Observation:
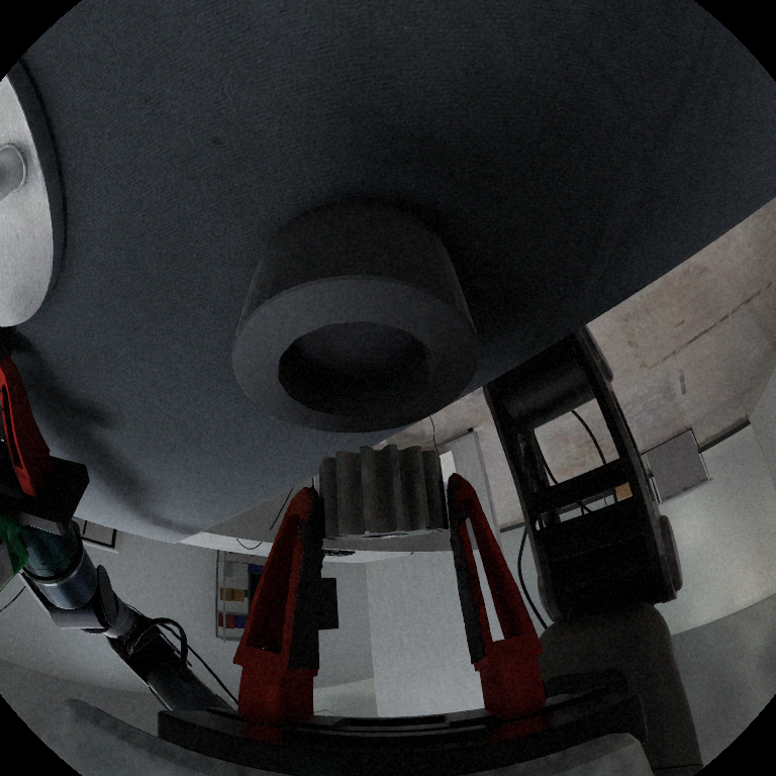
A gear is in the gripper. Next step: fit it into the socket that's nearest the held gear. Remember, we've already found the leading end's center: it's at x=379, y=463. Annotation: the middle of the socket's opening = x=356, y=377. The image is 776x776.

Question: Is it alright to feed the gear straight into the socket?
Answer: Not yet. Tilt the gear's rear end 5.9 degrees to the near side, pivoting on its leading end. Move the gear 6 mm left and 36 mm to the near side. Then guide it straight in.
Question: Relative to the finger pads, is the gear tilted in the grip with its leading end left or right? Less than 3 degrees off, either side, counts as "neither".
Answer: neither
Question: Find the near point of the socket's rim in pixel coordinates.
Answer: x=351, y=321
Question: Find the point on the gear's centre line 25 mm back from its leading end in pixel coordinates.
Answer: x=385, y=534
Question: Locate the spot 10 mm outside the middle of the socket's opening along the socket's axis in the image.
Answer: x=357, y=409
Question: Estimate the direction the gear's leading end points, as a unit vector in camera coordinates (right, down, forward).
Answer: [-0.08, -0.88, 0.47]
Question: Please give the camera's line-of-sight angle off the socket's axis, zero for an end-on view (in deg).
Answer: 54.1 degrees
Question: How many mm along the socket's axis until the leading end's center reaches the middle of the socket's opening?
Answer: 11 mm
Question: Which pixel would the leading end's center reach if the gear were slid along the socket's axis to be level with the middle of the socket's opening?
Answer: x=377, y=434
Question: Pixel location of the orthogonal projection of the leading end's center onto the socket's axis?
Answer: x=357, y=413
